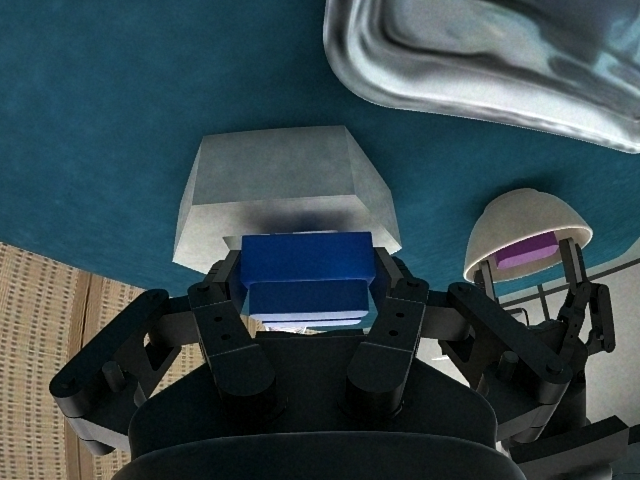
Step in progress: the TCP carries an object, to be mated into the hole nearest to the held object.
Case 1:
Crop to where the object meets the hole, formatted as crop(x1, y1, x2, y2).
crop(210, 120, 510, 420)
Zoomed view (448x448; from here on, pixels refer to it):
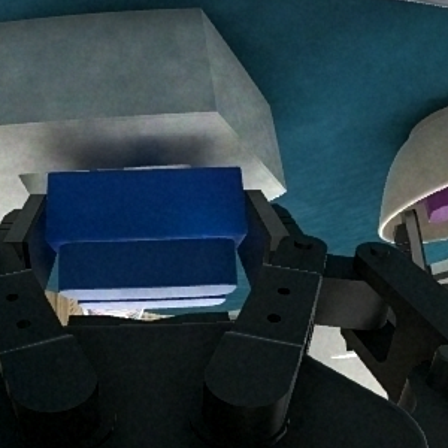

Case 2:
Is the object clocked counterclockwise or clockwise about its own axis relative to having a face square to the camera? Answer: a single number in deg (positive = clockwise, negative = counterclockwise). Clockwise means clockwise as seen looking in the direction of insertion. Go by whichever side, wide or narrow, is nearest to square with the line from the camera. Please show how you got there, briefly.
Across its leading end, its midline runs from (64, 202) to (228, 197)
Square to the camera, that would run from (64, 201) to (228, 197)
So it's rolled about 1° counterclockwise
So: -1

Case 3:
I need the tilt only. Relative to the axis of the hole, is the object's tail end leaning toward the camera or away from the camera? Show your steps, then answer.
If it were straight, the object would be seen about 67° from end-on
It's seen about 71° from end-on
Its tail end leans 71 - 67 = 4° away from the camera, so its leading end points toward the camera
So: away

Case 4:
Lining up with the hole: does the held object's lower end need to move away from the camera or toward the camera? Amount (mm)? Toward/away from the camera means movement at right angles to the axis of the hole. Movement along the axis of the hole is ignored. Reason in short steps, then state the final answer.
Leading end at (146, 199), hole at (111, 203)
Gap along the axis ≈ 9.4 mm
Pushed straight in, it lands at (144, 176)
Its miss has a component of 25.6 px toward the camera
Scale that way ≈ 1.03 px/mm
Offset = 25.6 / 1.03 = 24.9 mm
So: away, 24.9 mm

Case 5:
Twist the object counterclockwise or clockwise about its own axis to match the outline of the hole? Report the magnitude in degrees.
0°

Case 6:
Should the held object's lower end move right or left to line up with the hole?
left

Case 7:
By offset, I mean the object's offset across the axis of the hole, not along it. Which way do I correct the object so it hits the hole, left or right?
left

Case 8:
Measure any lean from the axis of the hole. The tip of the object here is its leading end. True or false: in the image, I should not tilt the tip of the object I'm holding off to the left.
False

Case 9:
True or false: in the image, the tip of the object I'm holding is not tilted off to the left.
True
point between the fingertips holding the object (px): (146, 221)
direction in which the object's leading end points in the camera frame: [-0.04, -0.93, 0.36]
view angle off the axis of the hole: 67°
